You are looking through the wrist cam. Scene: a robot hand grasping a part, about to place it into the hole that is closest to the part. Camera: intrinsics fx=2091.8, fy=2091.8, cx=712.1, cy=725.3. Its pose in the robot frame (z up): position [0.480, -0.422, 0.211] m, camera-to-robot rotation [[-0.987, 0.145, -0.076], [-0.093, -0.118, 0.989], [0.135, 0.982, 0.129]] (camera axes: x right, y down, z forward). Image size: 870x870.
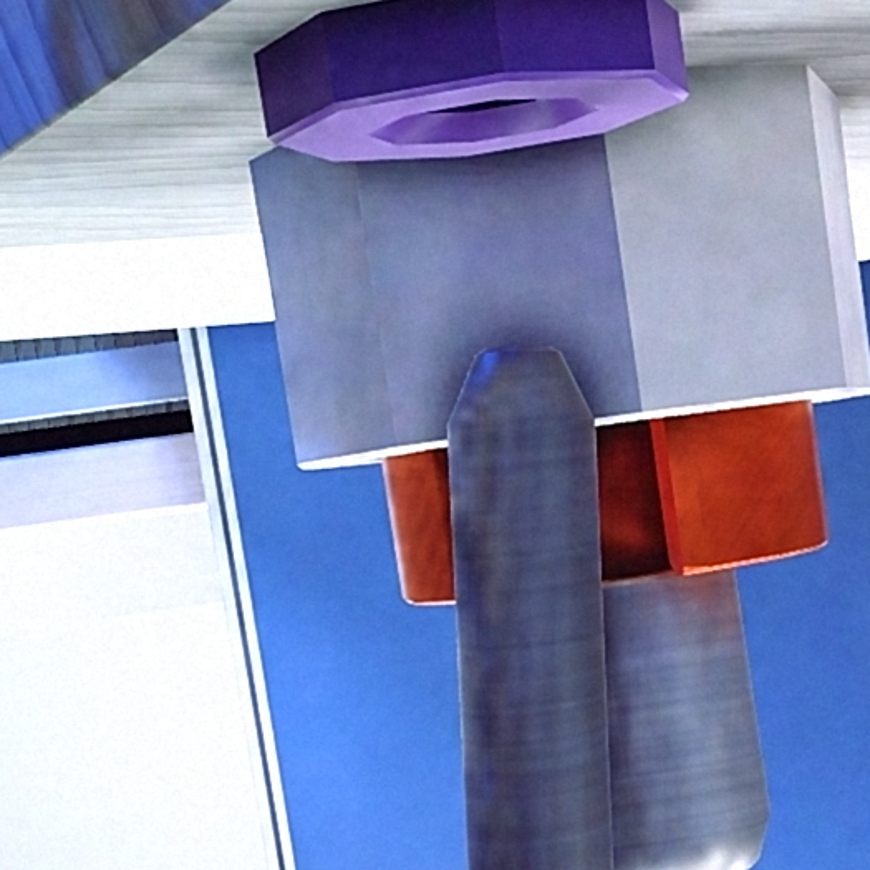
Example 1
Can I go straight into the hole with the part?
Not yet. Tilt the part's tail end 6 degrees right, pivoting on its leading end. Shift the part 2 mm closer to the camera. Then guide it straight in.
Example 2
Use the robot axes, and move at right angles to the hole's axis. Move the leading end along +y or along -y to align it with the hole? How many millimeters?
2 mm -y
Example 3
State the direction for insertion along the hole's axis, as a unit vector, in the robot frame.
[0.00, 0.00, -1.00]
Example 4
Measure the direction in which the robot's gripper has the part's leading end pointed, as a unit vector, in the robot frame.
[-0.10, 0.03, -0.99]
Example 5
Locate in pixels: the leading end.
(518, 348)
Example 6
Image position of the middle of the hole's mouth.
(482, 122)
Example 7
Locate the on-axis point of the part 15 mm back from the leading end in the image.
(531, 665)
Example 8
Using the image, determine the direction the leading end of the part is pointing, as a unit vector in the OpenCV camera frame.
[-0.04, -1.00, -0.09]
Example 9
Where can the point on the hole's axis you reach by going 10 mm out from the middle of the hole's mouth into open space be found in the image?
(514, 342)
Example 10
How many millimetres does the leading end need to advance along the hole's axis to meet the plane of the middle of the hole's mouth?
10 mm
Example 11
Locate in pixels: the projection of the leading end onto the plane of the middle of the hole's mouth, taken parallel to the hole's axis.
(485, 127)
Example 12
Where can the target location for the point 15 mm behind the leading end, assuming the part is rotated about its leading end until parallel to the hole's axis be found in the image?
(563, 662)
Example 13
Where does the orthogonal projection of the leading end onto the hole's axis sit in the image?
(515, 346)
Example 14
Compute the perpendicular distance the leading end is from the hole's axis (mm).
2
